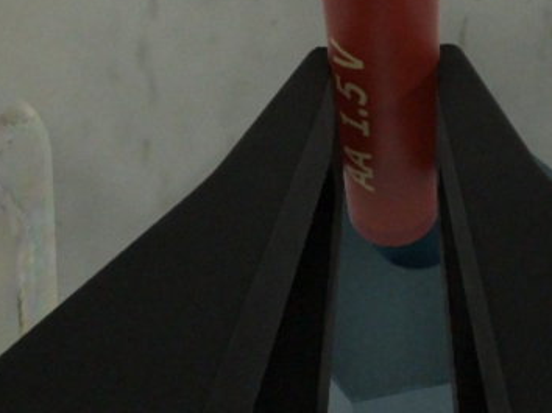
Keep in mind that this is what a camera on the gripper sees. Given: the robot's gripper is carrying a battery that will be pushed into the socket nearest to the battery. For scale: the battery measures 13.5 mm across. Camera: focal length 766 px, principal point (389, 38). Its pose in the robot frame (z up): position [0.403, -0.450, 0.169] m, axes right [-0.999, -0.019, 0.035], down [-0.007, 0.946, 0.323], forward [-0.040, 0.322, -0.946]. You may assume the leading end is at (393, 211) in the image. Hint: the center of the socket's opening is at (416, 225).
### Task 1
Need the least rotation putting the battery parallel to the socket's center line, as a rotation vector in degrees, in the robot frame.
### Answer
[-1, 0, 0]

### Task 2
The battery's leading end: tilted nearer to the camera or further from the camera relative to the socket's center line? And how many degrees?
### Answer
Nearer, 1 degree

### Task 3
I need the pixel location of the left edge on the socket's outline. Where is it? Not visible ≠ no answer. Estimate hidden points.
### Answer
(368, 226)

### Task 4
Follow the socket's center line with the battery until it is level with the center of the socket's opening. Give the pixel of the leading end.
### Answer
(396, 283)

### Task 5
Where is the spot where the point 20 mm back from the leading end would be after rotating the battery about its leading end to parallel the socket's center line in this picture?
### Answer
(389, 129)

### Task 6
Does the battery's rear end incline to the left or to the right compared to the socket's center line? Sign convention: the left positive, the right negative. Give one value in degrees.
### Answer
0

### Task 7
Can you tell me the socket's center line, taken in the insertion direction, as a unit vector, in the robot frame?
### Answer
[-0.06, 0.90, -0.44]

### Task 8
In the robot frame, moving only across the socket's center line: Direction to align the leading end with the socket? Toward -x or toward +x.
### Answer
-x

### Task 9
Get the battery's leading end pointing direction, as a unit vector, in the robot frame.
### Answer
[-0.07, 0.91, -0.41]

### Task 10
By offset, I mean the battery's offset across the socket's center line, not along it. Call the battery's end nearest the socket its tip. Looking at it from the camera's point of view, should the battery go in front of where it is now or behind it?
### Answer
behind

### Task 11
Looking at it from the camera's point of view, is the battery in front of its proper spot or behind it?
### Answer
front

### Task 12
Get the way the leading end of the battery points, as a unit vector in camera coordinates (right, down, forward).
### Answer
[0.04, 0.73, 0.69]

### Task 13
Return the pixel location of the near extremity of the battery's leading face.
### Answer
(393, 251)
